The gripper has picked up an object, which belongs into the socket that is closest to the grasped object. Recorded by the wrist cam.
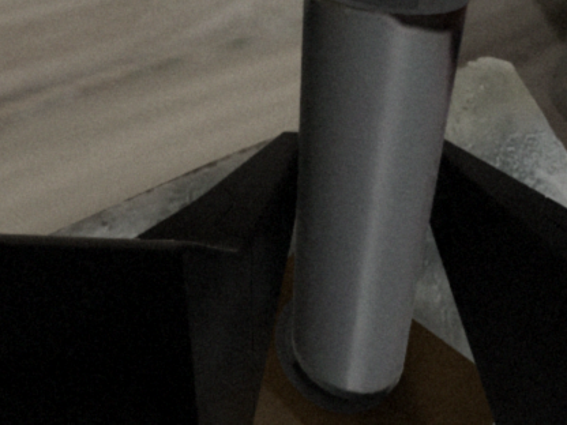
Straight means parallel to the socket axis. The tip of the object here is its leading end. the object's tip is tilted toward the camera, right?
yes
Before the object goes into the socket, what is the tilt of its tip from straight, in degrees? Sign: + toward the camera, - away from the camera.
+11°
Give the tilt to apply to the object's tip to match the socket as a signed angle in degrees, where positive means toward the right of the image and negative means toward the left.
+2°
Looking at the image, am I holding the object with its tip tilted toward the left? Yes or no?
Yes
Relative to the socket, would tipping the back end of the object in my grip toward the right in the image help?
No
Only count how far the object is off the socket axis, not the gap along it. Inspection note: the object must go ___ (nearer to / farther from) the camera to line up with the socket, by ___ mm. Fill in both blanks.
Farther from, 5.4 mm
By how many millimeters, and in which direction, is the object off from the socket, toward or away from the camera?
5.4 mm toward the camera
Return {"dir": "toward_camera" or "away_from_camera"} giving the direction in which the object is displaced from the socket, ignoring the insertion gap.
{"dir": "toward_camera"}
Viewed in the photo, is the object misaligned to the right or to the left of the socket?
Right
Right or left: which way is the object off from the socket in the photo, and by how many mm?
Right, 2.9 mm
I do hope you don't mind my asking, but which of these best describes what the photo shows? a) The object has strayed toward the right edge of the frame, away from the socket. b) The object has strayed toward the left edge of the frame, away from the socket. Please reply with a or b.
a
